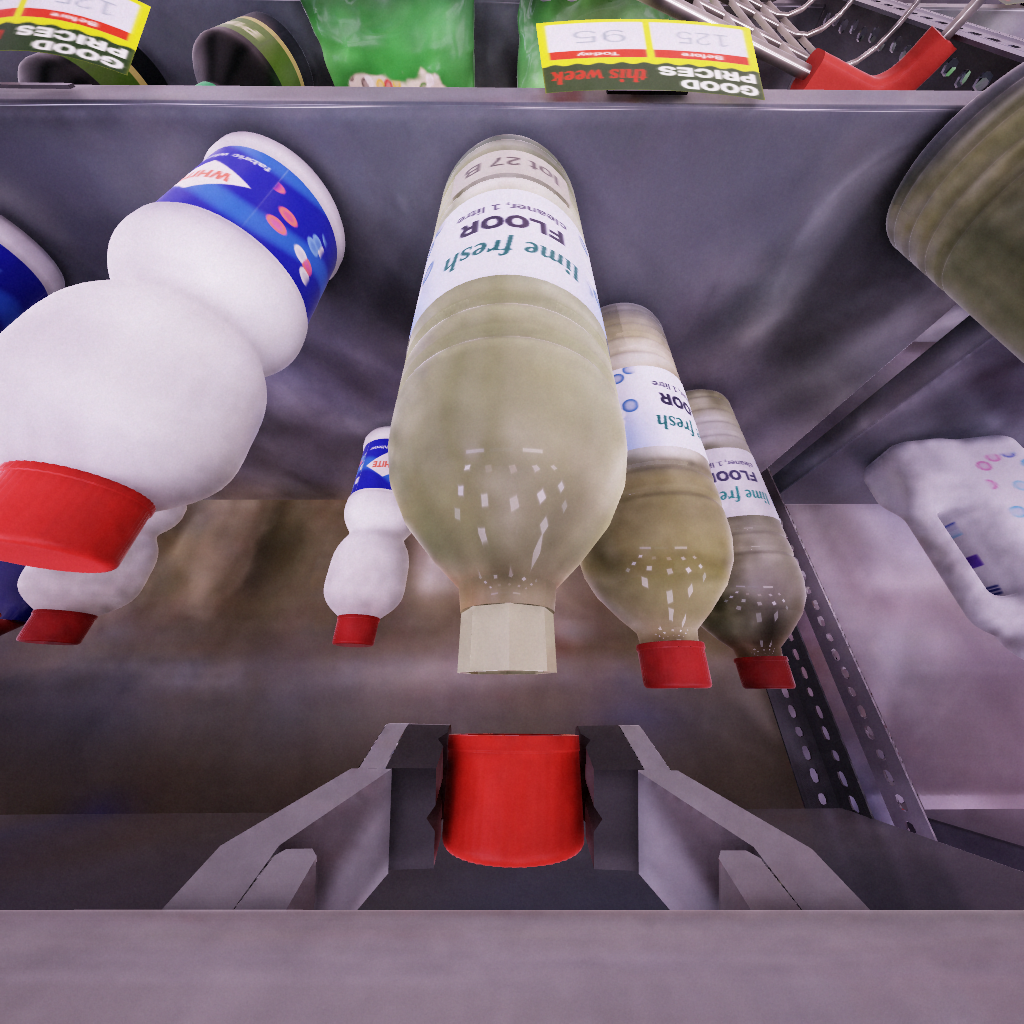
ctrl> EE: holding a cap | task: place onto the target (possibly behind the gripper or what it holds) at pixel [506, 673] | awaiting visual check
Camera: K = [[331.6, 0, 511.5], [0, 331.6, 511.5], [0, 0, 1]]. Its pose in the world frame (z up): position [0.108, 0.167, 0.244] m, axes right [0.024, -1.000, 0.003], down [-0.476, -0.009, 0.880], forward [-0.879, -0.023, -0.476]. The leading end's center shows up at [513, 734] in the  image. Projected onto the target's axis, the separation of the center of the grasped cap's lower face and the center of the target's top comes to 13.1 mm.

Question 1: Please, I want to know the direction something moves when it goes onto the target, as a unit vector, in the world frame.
[0.00, 0.00, -1.00]

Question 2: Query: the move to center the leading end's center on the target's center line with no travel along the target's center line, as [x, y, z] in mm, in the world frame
[-0.6, 1.7, 0.0]

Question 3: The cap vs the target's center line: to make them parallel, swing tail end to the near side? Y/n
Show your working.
If it were straight, the cap would be seen about 95° from end-on
It's seen about 91° from end-on
Its tail end leans 95 - 91 = 4° to the near side, so its leading end points to the far side
Answer: No

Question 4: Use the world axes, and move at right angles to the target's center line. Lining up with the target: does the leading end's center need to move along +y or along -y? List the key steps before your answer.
Move right ≈ -1.7 mm, along [0.02, -1.00, 0.00]
Move to the far side ≈ 0.6 mm, along [-1.00, -0.02, 0.00]
y: -1.7 × -1.0 + 0.6 × -0.02 = 1.7 mm
Answer: +y

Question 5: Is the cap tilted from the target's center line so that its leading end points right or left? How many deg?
0°

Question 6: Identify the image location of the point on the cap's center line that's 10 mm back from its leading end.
[513, 789]

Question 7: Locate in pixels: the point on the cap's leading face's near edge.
[514, 735]

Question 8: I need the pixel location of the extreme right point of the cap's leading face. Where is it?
[578, 734]

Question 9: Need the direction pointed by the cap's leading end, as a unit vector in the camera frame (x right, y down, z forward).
[0.01, -0.84, 0.55]

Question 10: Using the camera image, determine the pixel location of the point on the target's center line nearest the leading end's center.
[506, 734]

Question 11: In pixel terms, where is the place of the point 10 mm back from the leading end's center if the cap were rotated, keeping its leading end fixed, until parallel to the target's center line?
[513, 788]

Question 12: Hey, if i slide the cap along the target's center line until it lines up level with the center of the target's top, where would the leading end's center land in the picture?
[513, 672]
